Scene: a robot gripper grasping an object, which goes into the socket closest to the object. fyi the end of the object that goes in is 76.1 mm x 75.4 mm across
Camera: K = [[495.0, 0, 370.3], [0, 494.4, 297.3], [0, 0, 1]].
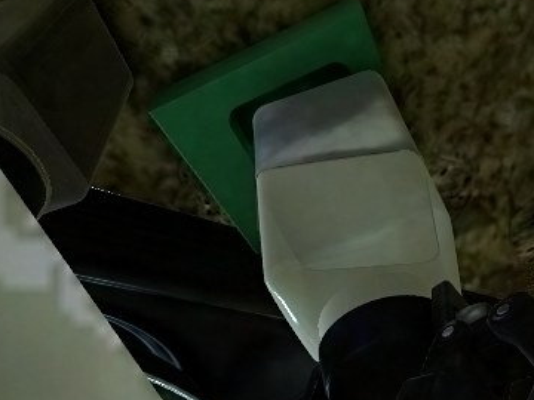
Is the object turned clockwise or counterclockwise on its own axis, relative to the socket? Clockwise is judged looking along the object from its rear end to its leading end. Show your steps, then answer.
Across its leading end, its midline runs from (273, 163) to (391, 124)
Matched to the socket, that would run from (276, 169) to (389, 117)
So it's rolled about 7° clockwise
Answer: Clockwise
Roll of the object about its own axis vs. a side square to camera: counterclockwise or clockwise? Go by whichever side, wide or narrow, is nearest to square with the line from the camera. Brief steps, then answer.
Across its leading end, its midline runs from (273, 163) to (391, 124)
Square to the camera, that would run from (272, 161) to (391, 126)
So it's rolled about 3° counterclockwise
Answer: Counterclockwise
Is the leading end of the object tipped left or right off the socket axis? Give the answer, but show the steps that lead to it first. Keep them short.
Leading end at (332, 144)
50 mm back along its center line: (346, 194)
If it were straight, that would be at (342, 190)
The difference has a component of 3.1 px right
At about 1.91 px/mm, that's 3.1 / 1.91 = 1.6 mm
Its rear end leans asin(1.6 / 50) = 2° that way, so its leading end points left
Answer: Left
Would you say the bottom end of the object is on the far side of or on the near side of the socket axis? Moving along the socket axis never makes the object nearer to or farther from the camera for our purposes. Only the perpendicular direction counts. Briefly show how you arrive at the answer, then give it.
Leading end at (332, 144), socket at (311, 143)
Gap along the axis ≈ 13.7 mm
Pushed straight in, it lands at (329, 133)
Its miss has a component of 6.3 px to the near side
Scale that way ≈ 1.53 px/mm
Offset = 6.3 / 1.53 = 4.1 mm
Answer: Near side
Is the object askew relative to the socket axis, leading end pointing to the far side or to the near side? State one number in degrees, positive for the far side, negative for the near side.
-3
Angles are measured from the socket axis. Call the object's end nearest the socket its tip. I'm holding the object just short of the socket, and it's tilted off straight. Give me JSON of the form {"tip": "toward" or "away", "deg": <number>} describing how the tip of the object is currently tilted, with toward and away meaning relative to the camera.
{"tip": "toward", "deg": 3}
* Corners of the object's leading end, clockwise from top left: (248, 108), (377, 64), (402, 173), (295, 209)
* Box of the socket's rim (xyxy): [220, 55, 390, 213]
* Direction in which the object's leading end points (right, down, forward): [-0.20, -0.73, 0.65]
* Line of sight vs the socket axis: 28°
